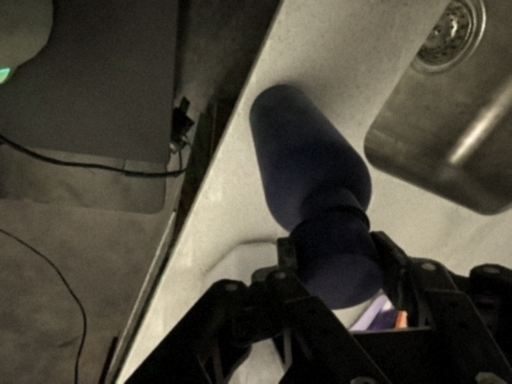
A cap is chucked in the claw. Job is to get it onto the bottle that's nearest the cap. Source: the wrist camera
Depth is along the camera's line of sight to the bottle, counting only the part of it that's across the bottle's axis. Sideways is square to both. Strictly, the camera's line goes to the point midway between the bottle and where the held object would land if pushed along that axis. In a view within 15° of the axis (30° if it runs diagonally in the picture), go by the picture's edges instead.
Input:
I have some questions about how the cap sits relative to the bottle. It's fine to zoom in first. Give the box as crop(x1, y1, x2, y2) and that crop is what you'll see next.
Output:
crop(240, 180, 400, 340)
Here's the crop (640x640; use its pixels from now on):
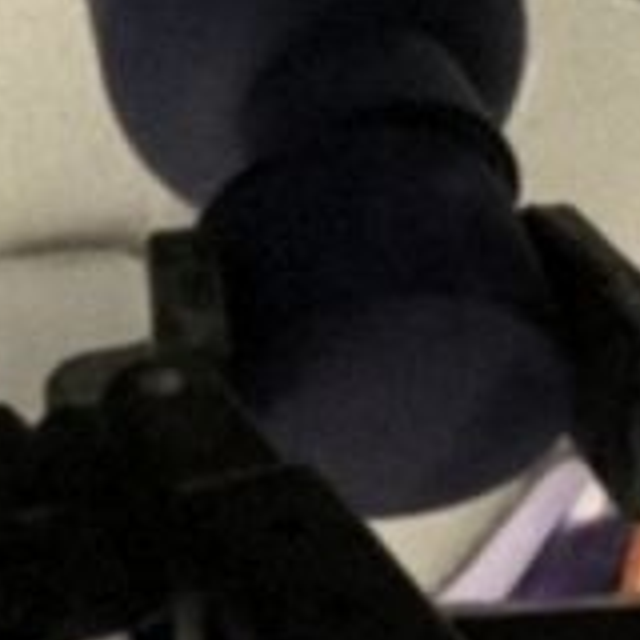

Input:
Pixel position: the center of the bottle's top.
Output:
(392, 209)

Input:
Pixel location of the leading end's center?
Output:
(350, 245)

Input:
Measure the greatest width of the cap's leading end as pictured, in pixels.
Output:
330 px

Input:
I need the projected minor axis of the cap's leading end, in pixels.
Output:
222 px

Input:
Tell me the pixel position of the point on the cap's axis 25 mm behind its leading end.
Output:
(390, 403)

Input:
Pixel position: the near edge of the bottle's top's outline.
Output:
(348, 112)

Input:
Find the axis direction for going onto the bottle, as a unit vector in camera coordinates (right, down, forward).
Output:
[-0.08, -0.50, 0.86]

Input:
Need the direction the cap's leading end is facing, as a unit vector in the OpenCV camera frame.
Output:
[-0.01, -0.61, 0.79]

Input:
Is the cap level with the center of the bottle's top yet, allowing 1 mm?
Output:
no

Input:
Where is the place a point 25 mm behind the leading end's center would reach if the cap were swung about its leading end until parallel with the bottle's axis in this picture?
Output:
(409, 383)

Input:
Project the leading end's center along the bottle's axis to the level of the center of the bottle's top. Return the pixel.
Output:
(327, 192)

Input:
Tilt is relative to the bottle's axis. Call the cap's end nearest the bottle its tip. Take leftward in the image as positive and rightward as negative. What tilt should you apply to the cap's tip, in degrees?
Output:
7°

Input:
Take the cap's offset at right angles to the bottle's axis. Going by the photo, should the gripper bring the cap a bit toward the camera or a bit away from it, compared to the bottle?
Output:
A bit away from the camera, 7.4 mm.

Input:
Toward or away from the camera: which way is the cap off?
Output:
Toward the camera

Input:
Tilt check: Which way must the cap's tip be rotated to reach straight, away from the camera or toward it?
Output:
The tip must be rotated 5° away from the camera.

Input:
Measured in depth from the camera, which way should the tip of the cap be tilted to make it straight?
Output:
Away from the camera
